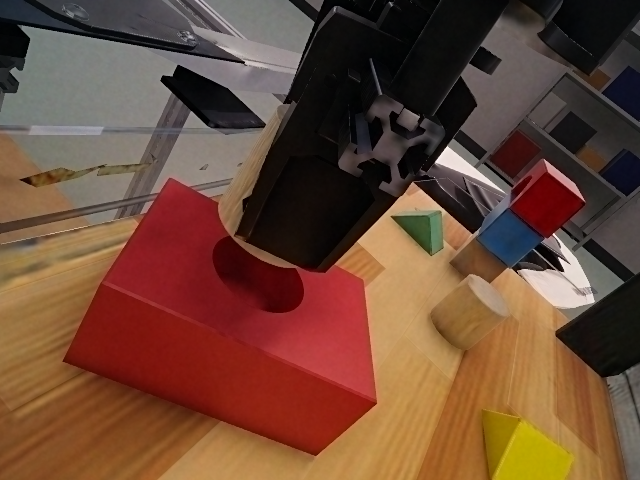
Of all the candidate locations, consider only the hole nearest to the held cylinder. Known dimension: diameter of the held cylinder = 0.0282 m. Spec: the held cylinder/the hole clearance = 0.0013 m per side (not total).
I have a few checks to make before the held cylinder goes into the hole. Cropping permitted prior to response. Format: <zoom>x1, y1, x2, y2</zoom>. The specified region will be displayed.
<zoom>60, 50, 360, 350</zoom>
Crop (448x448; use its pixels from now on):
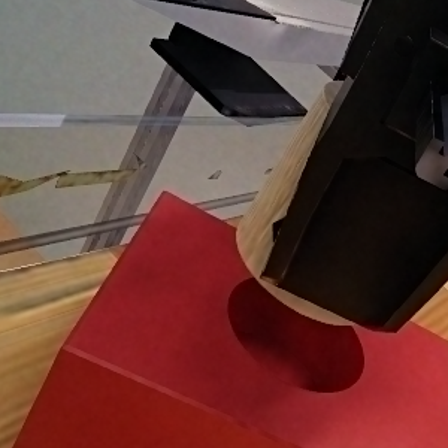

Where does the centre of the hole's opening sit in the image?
[299, 331]

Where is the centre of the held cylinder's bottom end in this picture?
[308, 267]

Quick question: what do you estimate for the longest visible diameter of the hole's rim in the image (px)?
154 px

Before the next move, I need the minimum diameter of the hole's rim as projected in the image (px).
92 px

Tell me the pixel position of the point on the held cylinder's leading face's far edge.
[330, 238]

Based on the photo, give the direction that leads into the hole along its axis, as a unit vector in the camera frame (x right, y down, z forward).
[-0.54, 0.69, 0.47]

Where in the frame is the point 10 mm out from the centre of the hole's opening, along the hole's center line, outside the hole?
[324, 297]

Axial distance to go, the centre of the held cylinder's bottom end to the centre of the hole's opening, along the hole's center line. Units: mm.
18.0 mm

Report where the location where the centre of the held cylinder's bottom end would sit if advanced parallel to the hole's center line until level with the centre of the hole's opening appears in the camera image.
[261, 334]

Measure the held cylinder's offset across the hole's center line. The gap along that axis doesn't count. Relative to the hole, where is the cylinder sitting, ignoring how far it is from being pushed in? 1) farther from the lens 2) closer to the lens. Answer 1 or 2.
2

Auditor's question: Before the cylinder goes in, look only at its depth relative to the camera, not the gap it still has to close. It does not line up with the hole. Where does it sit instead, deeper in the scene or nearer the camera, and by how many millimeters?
Nearer the camera, 7.7 mm

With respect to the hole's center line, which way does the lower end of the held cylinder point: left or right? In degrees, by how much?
Left, 0.5°

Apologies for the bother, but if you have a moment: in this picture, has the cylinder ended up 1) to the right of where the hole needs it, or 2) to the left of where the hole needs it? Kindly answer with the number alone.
2

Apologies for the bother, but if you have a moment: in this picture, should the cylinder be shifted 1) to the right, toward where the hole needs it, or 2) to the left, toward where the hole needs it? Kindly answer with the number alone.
1
